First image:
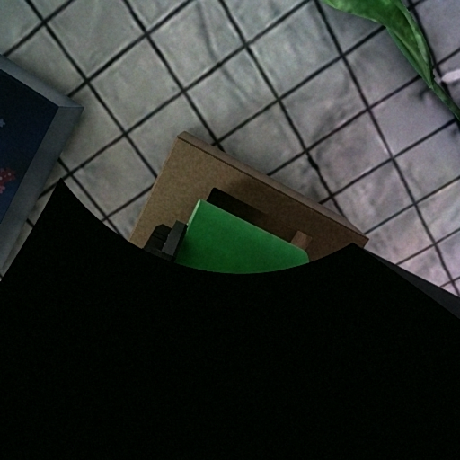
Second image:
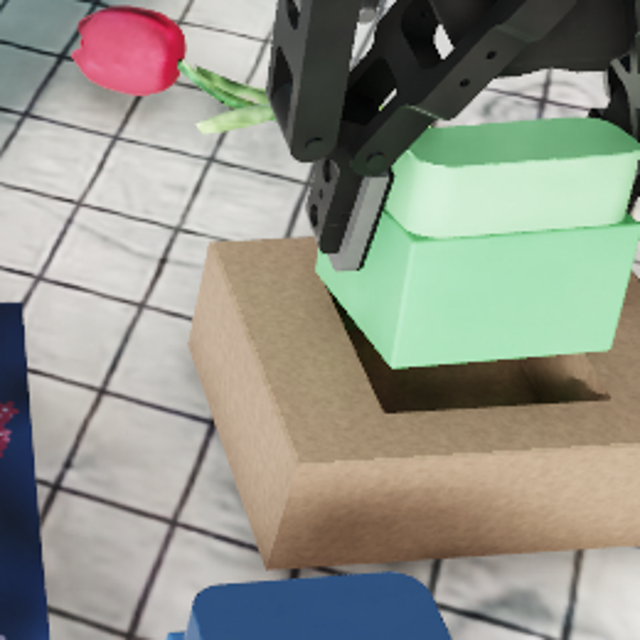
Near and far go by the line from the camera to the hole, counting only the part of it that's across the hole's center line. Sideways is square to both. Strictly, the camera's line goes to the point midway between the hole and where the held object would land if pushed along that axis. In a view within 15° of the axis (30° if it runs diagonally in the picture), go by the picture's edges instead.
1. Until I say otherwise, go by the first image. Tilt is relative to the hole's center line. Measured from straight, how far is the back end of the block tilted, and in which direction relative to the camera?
12.2°, toward the camera
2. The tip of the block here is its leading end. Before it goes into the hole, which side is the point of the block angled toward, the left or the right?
It's angled toward the left.
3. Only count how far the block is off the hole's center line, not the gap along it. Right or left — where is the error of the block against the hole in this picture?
Left
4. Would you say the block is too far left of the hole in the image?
Yes
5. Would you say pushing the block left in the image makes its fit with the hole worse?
Yes
